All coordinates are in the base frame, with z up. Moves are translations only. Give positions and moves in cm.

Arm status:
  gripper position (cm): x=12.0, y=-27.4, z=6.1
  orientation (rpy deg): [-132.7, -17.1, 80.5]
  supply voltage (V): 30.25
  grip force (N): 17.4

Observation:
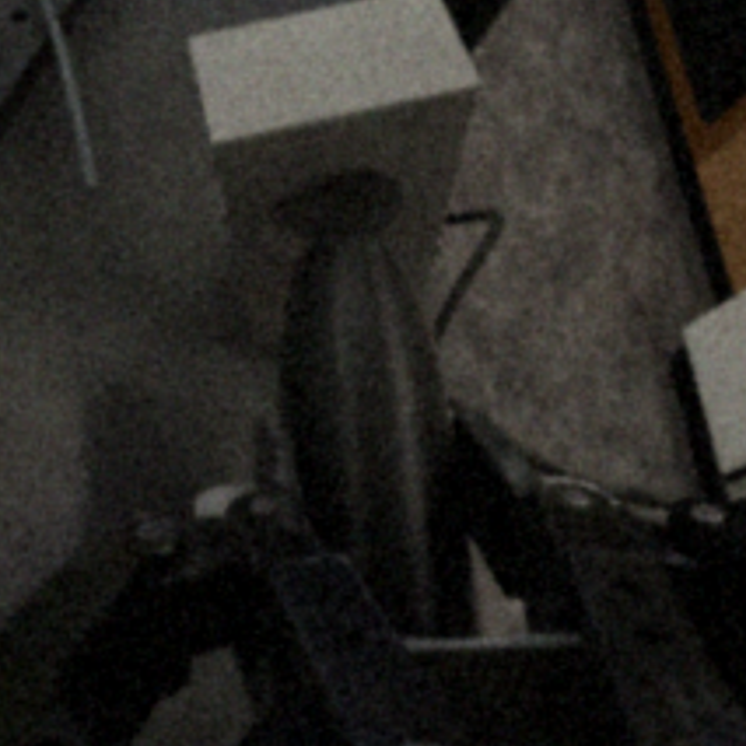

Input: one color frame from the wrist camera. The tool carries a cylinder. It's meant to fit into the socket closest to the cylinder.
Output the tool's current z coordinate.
6.1
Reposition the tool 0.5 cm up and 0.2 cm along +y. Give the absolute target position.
x=12.0, y=-27.2, z=6.6
